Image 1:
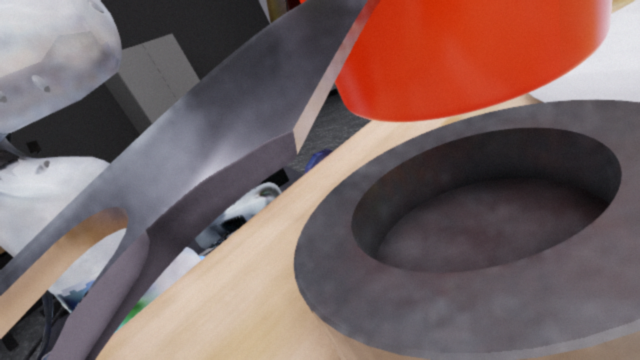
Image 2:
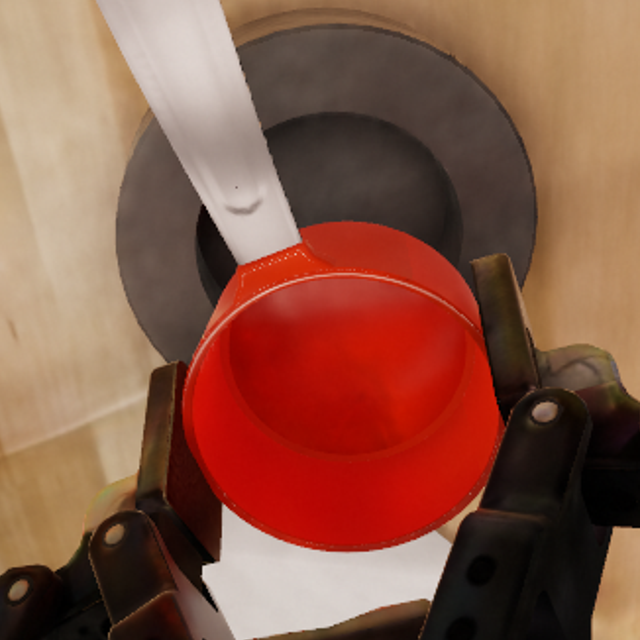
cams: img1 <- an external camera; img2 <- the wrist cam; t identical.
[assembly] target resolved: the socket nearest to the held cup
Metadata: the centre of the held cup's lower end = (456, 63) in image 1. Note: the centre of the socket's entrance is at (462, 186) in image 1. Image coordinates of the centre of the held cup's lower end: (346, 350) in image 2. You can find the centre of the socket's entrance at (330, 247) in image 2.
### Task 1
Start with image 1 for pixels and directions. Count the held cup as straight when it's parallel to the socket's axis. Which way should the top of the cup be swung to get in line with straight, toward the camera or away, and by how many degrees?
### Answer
Away from the camera, 8°
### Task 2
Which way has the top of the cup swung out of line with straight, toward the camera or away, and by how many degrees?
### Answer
Toward the camera, 8°
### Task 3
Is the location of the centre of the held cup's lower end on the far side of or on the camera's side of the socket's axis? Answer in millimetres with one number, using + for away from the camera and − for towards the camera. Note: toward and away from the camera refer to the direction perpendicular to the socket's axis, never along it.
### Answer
9.7
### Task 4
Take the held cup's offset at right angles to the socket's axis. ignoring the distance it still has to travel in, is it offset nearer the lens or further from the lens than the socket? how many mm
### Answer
further from the lens, 9.7 mm
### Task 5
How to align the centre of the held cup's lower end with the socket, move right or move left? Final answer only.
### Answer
left
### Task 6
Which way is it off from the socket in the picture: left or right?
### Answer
Right
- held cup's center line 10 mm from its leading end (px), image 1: (448, 23)
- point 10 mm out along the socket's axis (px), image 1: (451, 153)
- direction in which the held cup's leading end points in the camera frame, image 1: [0.38, 0.78, 0.49]
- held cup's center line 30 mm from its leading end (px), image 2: (344, 417)
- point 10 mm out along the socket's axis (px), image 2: (335, 263)
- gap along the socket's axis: 29.1 mm
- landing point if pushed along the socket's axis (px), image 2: (330, 294)
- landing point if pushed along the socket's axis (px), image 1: (486, 161)
